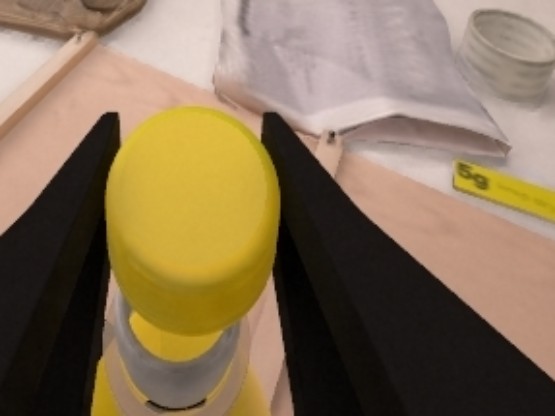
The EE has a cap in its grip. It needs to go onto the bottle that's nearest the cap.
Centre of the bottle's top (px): (177, 292)
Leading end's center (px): (191, 230)
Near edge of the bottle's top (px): (175, 374)
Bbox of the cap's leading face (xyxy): [108, 149, 274, 338]
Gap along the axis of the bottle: 21.4 mm
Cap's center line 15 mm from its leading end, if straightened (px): (193, 178)
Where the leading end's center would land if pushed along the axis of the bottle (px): (189, 292)
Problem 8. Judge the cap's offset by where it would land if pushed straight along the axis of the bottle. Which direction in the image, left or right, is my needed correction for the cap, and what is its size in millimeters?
Left, 2.5 mm
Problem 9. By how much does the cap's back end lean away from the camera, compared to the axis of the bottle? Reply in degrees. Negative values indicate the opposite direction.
-7
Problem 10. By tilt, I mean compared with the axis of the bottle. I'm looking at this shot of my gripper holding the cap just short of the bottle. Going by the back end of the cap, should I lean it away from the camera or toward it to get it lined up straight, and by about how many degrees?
Away from the camera, 7°
